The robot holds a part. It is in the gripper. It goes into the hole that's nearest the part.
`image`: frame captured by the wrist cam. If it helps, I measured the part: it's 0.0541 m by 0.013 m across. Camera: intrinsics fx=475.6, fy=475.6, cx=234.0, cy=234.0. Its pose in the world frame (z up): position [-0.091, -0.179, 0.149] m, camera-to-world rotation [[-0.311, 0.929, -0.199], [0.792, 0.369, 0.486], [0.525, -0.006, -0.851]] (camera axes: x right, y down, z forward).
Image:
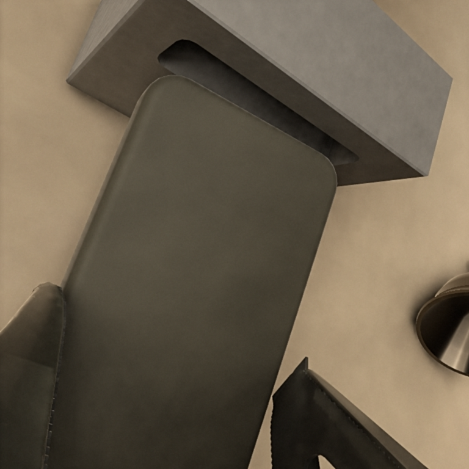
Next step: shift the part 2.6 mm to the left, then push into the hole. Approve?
No. That move goes the wrong way. Twist the part 8 deg clockwise, as seen from its rear end. Shift the part 2.6 mm to the right. Then slide it straight in.
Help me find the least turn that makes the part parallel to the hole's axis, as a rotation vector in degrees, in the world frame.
[0, -1, 0]
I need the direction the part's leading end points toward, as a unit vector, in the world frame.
[-1.00, 0.01, 0.02]
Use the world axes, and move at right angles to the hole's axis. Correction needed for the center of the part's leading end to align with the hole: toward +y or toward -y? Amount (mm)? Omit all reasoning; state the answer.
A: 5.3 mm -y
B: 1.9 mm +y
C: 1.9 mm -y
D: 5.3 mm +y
B
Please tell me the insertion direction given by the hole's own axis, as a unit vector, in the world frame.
[-1.00, 0.00, 0.00]
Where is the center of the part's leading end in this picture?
[251, 122]
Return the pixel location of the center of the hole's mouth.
[265, 113]
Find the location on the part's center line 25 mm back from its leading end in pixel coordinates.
[218, 213]
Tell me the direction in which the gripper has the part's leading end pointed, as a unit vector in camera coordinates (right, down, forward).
[0.33, -0.93, 0.19]
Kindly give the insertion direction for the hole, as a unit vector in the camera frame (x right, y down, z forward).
[0.31, -0.93, 0.20]
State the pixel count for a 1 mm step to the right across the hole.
4.0
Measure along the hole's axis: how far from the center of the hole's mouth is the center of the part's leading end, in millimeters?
3.2 mm
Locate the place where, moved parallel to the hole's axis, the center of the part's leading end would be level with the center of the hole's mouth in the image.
[255, 111]
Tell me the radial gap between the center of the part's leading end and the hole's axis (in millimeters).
2.6
